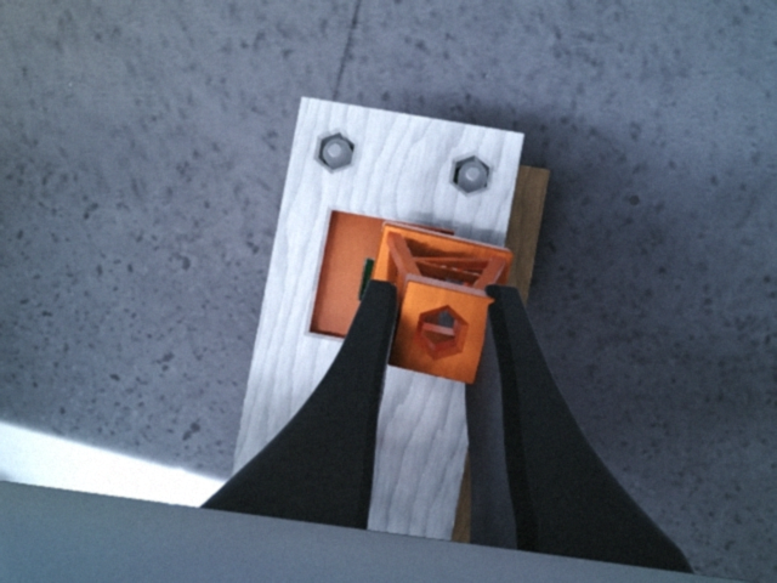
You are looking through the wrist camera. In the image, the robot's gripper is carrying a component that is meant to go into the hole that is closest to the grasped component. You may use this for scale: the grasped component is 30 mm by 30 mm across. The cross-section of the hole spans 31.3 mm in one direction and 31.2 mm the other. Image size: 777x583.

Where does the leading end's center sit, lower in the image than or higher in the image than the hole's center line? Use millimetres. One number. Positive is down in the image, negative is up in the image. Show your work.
Leading end at x=432, y=296, hole at x=381, y=281
Gap along the axis ≈ 8.5 mm
Pushed straight in, it lands at x=432, y=297
Its miss has a component of 16.0 px down in the image
Scale that way ≈ 4.08 px/mm
Offset = 16.0 / 4.08 = 3.9 mm
=> 3.9

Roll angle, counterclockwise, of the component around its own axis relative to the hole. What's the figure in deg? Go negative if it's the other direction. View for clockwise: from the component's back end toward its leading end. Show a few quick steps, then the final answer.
Across its leading end, its midline runs from x=369, y=281 to x=494, y=310
Matched to the hole, that would run from x=369, y=285 to x=494, y=307
So it's rolled about 3° clockwise
=> -3

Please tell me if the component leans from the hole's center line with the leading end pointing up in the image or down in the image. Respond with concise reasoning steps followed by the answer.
Leading end at x=432, y=296
30 mm back along its center line: x=438, y=321
If it were straight, that would be at x=430, y=290
The difference has a component of 30.7 px down in the image
At about 4.98 px/mm, that's 30.7 / 4.98 = 6.2 mm
Its back end leans asin(6.2 / 30) = 12° that way, so its leading end points up in the image
=> Up

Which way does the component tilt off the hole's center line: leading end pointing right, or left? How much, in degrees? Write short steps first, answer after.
Leading end at x=432, y=296
30 mm back along its center line: x=438, y=321
If it were straight, that would be at x=430, y=290
The difference has a component of 8.2 px right
At about 4.98 px/mm, that's 8.2 / 4.98 = 1.6 mm
Its back end leans asin(1.6 / 30) = 3° that way, so its leading end points left
=> Left, 3 deg

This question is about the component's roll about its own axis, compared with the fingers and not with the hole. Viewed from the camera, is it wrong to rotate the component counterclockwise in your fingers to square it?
No

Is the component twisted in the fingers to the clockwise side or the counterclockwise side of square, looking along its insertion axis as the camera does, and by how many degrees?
the clockwise side, 6 degrees
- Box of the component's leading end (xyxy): [355, 219, 509, 370]
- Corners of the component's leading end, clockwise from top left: x=384, y=219, x=509, y=248, x=478, y=370, x=355, y=342
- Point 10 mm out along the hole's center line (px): x=378, y=279
